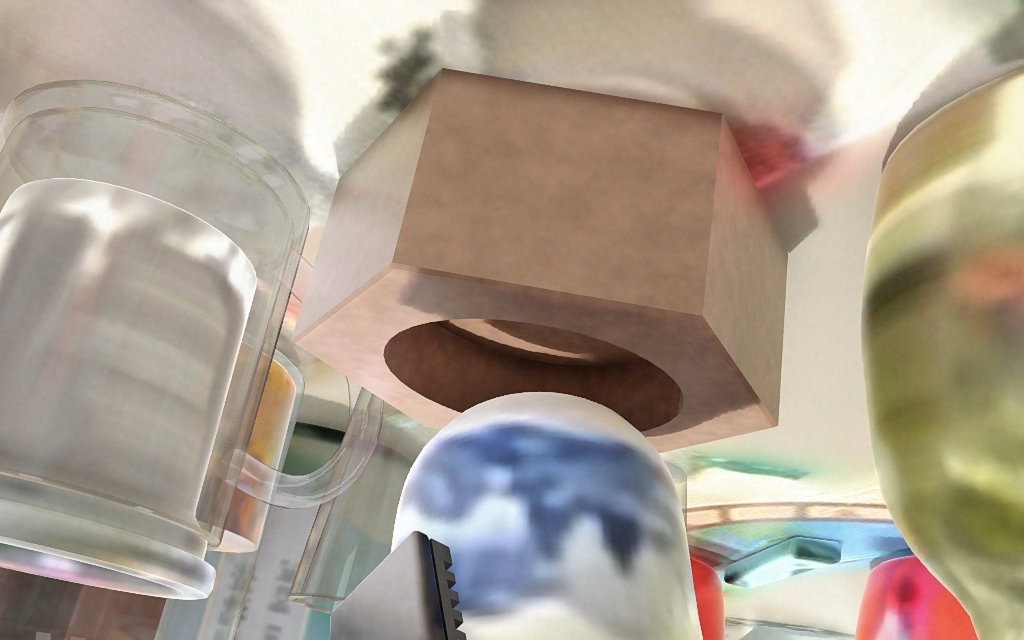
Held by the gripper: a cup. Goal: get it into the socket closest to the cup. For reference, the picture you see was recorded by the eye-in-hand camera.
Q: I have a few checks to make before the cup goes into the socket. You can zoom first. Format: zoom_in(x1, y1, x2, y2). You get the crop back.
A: zoom_in(220, 110, 750, 640)
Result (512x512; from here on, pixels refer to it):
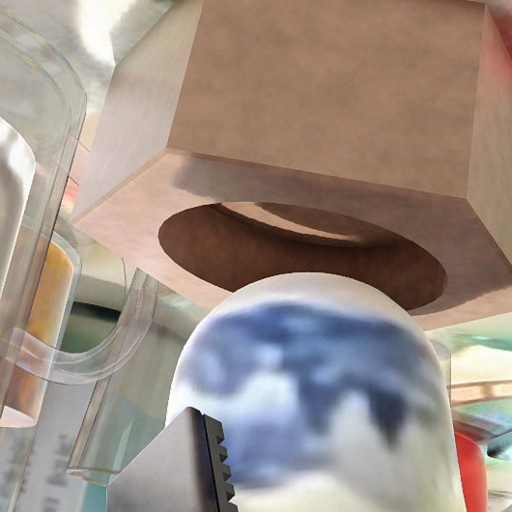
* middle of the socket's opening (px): (300, 265)
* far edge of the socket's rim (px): (294, 308)
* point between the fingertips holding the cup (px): (189, 469)
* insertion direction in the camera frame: [0.17, -0.90, 0.40]
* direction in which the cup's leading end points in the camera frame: [0.02, -0.76, 0.65]
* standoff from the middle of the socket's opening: 8.1 mm
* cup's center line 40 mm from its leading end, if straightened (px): (277, 507)
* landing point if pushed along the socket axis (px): (313, 288)

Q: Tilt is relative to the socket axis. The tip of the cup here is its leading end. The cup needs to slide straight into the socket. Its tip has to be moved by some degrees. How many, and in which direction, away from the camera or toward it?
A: 17 degrees, toward the camera.

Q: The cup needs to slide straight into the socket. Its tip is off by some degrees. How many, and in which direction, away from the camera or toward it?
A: 17 degrees, away from the camera.

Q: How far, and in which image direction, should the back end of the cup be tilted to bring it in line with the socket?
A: 8° to the left

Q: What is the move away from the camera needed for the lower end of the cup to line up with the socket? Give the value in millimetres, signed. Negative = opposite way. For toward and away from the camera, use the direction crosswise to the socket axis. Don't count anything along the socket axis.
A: -13.7
